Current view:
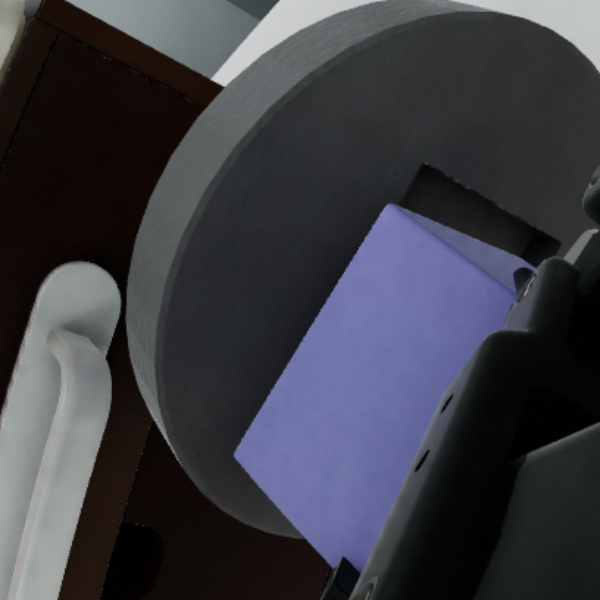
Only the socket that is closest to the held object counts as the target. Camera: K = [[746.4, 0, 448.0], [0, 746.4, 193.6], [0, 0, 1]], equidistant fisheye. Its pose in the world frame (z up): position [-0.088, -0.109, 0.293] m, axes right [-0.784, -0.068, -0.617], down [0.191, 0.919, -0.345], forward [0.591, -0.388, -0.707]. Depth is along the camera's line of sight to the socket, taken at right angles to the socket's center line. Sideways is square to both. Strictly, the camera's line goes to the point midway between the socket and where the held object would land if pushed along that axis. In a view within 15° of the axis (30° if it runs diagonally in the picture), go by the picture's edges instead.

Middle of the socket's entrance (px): (443, 310)
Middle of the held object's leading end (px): (390, 346)
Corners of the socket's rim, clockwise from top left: (423, 160), (562, 242), (458, 423), (297, 390)
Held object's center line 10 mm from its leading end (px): (422, 374)
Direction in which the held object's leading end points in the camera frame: [-0.70, -0.48, 0.52]
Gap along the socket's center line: 15.1 mm
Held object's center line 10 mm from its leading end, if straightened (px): (417, 370)
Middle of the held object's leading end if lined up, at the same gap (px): (481, 338)
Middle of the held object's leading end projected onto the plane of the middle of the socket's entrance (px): (353, 315)

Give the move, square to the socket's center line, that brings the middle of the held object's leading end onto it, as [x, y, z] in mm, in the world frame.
[-4.6, -7.1, -26.6]

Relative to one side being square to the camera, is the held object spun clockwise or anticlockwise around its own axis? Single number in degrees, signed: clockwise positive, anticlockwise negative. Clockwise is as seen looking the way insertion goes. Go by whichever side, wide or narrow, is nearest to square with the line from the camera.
-18

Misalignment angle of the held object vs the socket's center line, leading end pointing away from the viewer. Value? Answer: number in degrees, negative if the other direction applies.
-14

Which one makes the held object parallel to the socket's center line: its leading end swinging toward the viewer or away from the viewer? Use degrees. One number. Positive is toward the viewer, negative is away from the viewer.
-14

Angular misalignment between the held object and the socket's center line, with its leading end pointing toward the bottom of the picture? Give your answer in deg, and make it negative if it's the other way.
-1

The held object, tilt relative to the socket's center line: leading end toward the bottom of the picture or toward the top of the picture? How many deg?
Up, 1 degree

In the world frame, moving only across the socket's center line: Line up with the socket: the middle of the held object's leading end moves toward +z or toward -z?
-z

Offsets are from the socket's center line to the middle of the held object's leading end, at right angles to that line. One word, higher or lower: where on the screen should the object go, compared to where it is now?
higher

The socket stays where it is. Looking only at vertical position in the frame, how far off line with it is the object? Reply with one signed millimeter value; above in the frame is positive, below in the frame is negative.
-14.4 mm

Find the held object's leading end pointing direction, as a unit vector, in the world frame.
[0.77, -0.60, 0.23]

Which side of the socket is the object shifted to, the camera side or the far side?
The camera side, 24.0 mm.

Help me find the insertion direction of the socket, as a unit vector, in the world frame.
[0.84, -0.55, 0.00]
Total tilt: 14 degrees
